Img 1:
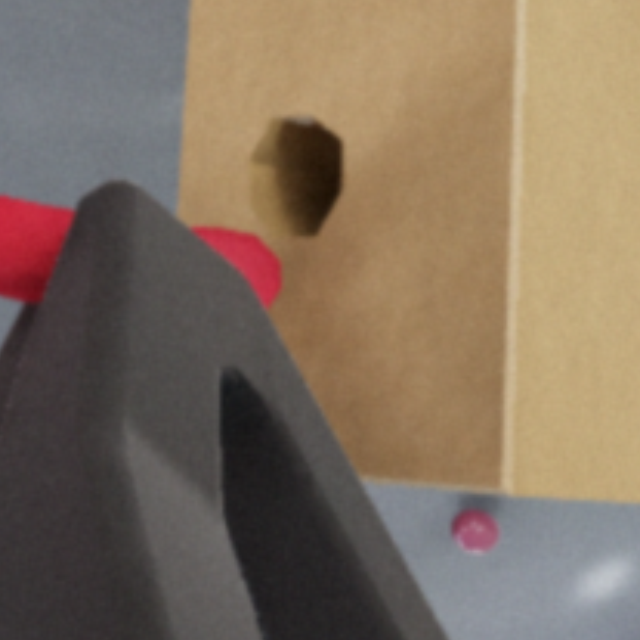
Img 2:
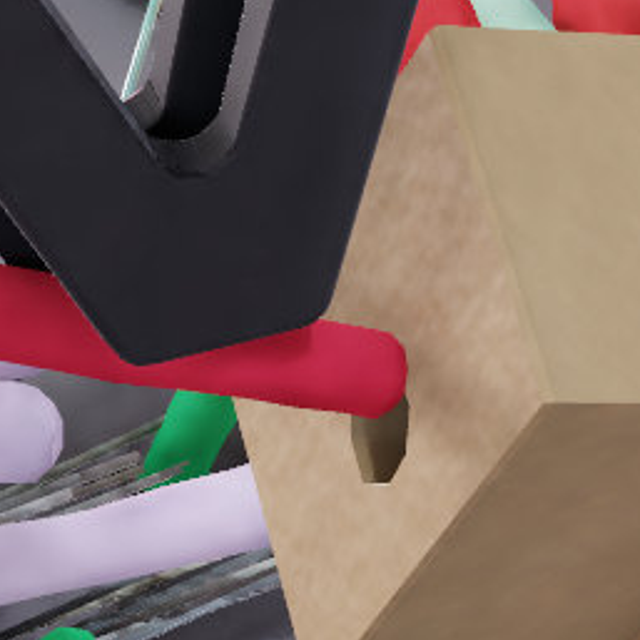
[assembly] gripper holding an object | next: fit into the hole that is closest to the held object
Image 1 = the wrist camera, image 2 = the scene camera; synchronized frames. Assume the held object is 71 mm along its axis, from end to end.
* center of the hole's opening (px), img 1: [295, 175]
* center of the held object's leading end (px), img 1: [259, 277]
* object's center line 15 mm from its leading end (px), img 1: [145, 257]
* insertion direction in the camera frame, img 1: [0.71, 0.21, 0.67]
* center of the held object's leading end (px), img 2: [400, 378]
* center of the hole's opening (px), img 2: [378, 421]
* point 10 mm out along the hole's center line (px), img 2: [251, 421]
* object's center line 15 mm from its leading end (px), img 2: [199, 342]
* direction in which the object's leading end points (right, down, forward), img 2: [0.92, 0.20, 0.34]
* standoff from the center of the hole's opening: 1.9 mm
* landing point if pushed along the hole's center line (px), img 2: [425, 378]
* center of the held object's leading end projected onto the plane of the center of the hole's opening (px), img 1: [276, 279]
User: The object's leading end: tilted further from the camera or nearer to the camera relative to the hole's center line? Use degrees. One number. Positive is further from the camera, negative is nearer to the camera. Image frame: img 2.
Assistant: -5.6
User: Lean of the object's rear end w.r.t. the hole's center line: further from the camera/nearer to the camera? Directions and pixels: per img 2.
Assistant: further
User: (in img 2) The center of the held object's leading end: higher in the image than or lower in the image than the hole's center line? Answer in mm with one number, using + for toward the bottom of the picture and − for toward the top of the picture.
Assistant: -3.0
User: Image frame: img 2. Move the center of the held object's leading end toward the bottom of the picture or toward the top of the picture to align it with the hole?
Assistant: down
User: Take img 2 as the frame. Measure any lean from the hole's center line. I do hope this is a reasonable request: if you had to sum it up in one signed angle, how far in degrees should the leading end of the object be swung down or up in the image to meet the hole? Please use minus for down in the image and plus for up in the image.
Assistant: +8.9°
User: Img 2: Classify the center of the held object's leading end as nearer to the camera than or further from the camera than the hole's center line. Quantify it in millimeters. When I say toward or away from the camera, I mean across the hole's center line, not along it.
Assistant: 7.0 mm nearer
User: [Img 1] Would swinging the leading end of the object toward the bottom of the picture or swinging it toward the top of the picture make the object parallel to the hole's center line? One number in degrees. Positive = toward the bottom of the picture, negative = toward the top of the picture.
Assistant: -1.2
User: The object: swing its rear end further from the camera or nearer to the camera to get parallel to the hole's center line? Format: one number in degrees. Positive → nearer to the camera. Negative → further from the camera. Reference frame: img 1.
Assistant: -10.4
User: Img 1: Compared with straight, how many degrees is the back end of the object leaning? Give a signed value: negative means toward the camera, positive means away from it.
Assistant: -10.4°
